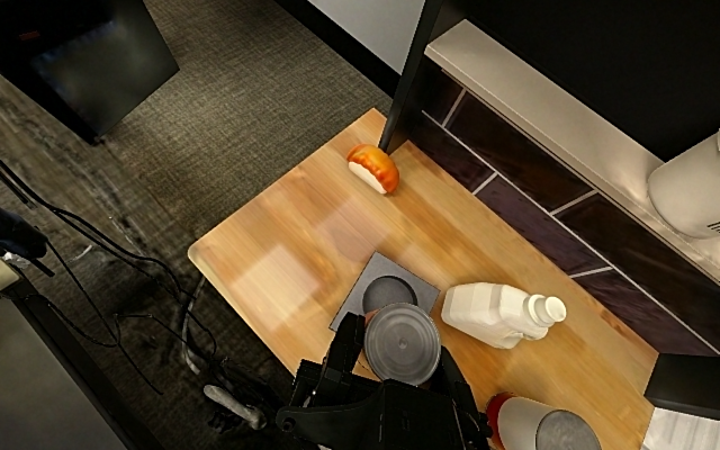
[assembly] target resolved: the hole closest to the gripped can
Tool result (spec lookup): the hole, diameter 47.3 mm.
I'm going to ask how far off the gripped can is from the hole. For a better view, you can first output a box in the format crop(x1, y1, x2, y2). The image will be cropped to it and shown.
crop(270, 220, 500, 450)
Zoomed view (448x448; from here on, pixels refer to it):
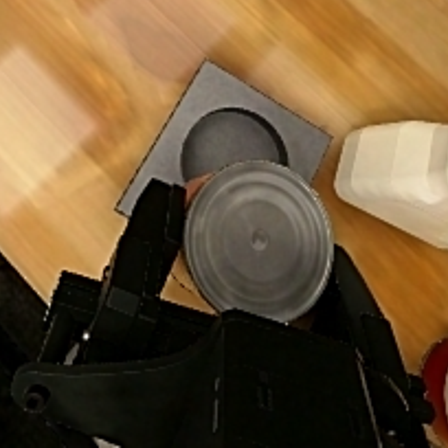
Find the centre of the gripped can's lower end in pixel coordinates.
(214, 234)
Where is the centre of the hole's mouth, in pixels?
(235, 162)
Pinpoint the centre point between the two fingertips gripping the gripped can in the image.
(236, 240)
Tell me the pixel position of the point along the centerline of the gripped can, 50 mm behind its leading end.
(250, 238)
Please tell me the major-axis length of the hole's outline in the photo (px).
116 px
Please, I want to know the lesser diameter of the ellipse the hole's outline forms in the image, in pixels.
107 px
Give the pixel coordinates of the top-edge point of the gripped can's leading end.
(213, 175)
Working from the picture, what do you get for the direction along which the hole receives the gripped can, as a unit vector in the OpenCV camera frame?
[-0.14, 0.36, 0.92]
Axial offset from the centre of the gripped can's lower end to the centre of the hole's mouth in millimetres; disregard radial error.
Hard to tell from nearly end-on: about 1 to 26 mm. A side view would settle it.
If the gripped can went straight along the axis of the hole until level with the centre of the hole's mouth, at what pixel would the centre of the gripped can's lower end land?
(208, 233)
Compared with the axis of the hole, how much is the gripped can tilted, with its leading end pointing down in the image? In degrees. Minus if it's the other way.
0
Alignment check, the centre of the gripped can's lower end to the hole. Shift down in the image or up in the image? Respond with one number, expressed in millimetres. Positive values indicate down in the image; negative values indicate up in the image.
-28
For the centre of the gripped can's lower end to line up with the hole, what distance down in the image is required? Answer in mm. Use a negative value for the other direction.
-28
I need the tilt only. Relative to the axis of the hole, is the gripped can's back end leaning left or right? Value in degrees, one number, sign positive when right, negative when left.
0
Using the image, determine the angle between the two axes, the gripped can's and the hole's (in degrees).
1 deg
